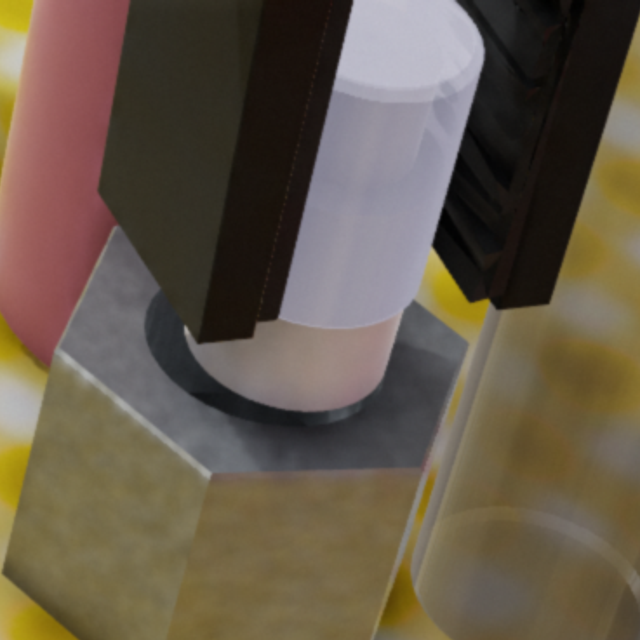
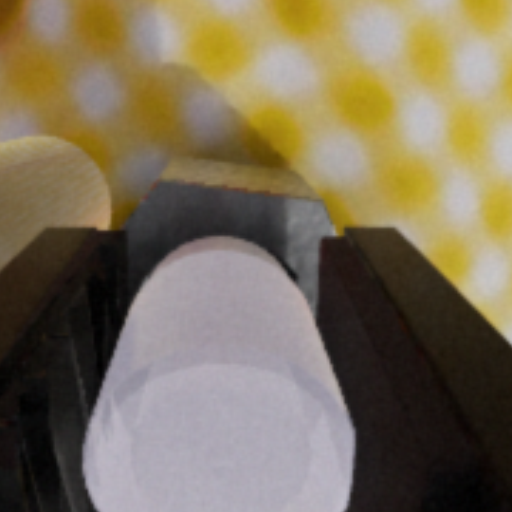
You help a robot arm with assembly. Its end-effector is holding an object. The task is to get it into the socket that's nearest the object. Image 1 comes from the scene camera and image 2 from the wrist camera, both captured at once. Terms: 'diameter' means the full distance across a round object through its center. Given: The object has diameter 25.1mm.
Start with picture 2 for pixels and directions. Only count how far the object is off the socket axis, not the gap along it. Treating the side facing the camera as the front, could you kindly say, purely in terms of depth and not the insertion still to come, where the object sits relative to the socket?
In front of it

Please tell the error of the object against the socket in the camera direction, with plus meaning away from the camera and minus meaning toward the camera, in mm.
-3.3 mm
